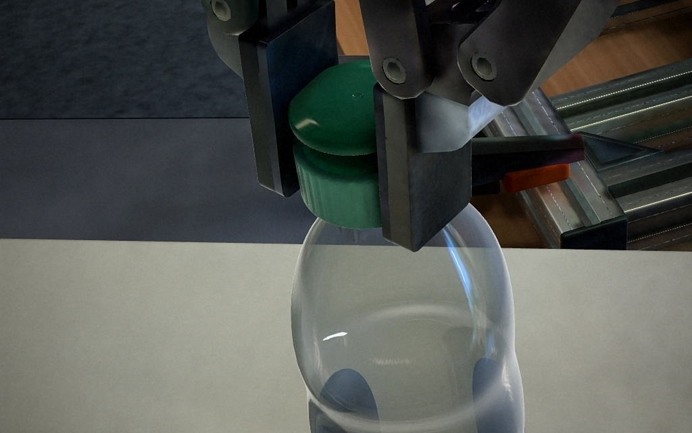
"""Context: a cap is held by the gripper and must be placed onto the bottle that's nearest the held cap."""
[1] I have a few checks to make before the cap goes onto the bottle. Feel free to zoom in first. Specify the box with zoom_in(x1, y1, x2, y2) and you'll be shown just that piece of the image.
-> zoom_in(220, 40, 500, 320)
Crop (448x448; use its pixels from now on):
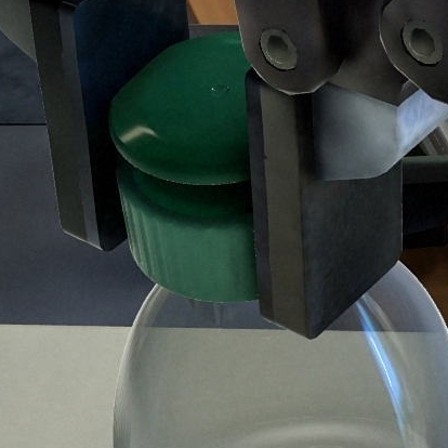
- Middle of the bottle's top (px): (267, 273)
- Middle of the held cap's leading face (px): (242, 224)
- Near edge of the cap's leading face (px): (253, 302)
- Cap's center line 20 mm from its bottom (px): (222, 103)
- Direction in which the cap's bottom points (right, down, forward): [0.14, 0.73, 0.67]
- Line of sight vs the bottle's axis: 47.9°
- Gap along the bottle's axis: 14.5 mm
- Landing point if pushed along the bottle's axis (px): (254, 305)
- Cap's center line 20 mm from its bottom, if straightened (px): (223, 103)
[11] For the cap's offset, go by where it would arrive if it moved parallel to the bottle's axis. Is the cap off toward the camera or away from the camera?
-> toward the camera
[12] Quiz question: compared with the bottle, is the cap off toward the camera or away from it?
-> Toward it
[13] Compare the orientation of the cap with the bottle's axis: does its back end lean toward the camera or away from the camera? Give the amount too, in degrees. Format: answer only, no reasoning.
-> Toward, 0.3°
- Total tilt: 0.5°
